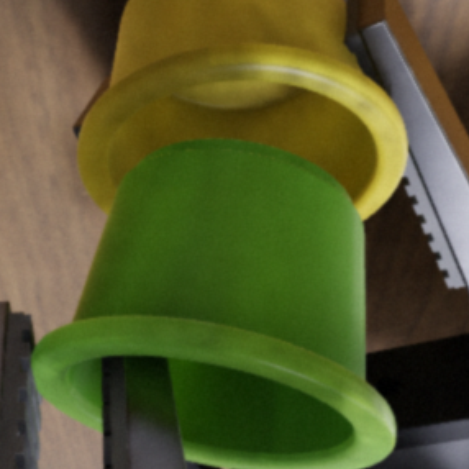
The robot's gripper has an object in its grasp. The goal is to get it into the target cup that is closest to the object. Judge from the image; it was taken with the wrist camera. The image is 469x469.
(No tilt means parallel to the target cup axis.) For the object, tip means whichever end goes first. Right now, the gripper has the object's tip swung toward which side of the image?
Right
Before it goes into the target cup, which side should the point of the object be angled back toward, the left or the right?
It should be angled back toward the left.
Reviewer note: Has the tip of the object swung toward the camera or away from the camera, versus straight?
The tip has swung 3° toward the camera.
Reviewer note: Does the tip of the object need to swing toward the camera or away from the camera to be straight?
The tip needs to swing 3° away from the camera.
